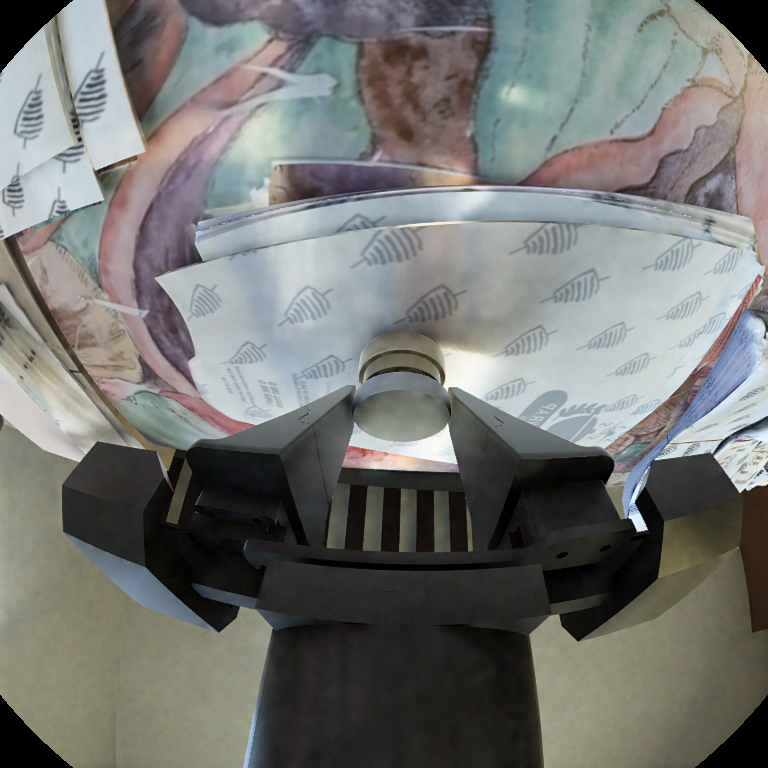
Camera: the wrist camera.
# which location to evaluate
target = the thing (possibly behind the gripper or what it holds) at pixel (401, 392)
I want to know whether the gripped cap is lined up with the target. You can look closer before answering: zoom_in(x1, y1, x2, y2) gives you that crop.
zoom_in(330, 330, 460, 460)
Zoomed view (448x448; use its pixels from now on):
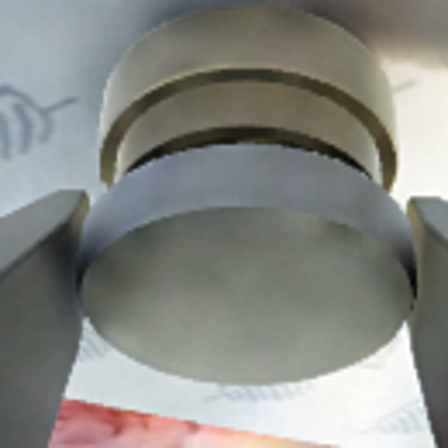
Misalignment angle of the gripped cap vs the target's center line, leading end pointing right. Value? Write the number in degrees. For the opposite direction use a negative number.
0
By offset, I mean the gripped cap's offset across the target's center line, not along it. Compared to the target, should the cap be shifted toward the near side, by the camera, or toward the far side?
Toward the far side, 2.9 mm.
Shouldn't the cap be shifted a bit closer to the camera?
No
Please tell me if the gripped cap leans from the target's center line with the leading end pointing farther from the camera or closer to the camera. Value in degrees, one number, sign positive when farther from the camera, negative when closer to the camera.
-1
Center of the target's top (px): (247, 215)
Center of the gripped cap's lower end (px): (247, 249)
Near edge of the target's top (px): (249, 124)
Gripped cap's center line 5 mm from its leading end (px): (246, 284)
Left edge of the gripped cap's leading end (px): (82, 246)
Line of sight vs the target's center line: 53°
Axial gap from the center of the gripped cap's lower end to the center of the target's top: 7.1 mm
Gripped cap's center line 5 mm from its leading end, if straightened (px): (246, 284)
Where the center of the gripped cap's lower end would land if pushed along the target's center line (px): (248, 201)
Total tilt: 1°
